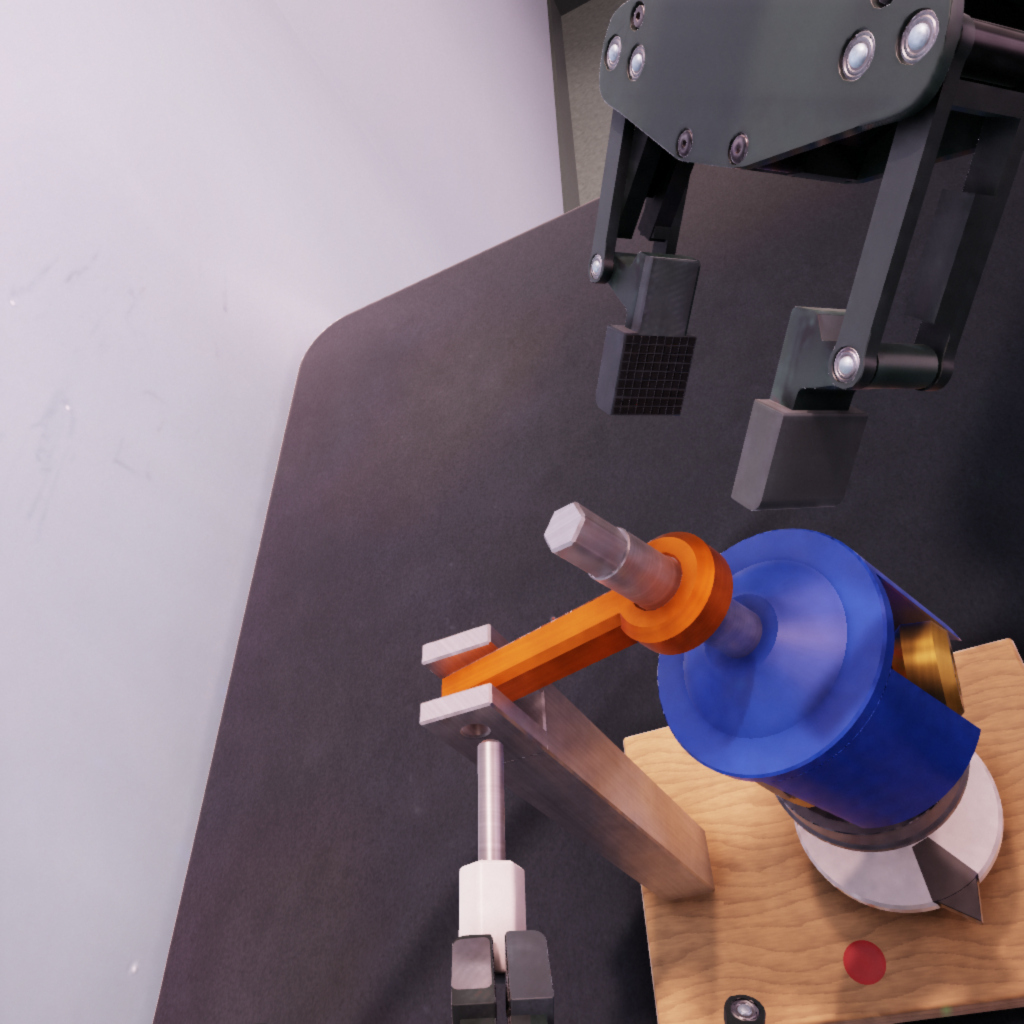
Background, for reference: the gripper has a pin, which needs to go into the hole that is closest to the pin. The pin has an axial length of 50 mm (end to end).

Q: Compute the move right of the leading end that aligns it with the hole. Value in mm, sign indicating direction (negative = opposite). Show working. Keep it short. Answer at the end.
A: Leading end at (490, 742), hole at (475, 730)
Gap along the axis ≈ 5.2 mm
Pushed straight in, it lands at (490, 722)
Its miss has a component of 14.8 px right
Scale that way ≈ 4.14 px/mm
Offset = 14.8 / 4.14 = 3.6 mm
=> -3.6
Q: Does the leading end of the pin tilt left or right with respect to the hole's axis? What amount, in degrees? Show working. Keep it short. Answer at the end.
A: Leading end at (490, 742)
30 mm back along its center line: (492, 876)
If it were straight, that would be at (492, 873)
The difference has a component of 0.2 px left
At about 4.64 px/mm, that's 0.2 / 4.64 = 0.0 mm
Its rear end leans asin(0.0 / 30) = 0° that way
=> 0°
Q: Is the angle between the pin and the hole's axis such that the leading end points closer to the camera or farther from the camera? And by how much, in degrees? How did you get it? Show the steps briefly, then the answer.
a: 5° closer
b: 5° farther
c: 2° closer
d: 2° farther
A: Leading end at (490, 742)
30 mm back along its center line: (492, 876)
If it were straight, that would be at (492, 873)
The difference has a component of 3.6 px farther from the camera
At about 1.52 px/mm, that's 3.6 / 1.52 = 2.4 mm
Its rear end leans asin(2.4 / 30) = 5° that way, so its leading end points closer to the camera
=> a
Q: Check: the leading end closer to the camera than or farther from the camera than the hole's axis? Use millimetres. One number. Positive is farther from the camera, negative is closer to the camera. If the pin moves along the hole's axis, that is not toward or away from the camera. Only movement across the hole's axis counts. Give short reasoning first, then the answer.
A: Leading end at (490, 742), hole at (475, 730)
Gap along the axis ≈ 5.2 mm
Pushed straight in, it lands at (490, 722)
Its miss has a component of 7.8 px closer to the camera
Scale that way ≈ 1.89 px/mm
Offset = 7.8 / 1.89 = 4.1 mm
=> -4.1
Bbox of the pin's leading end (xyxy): [477, 737, 503, 747]
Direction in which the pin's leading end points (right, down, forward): [-0.03, -0.82, 0.58]
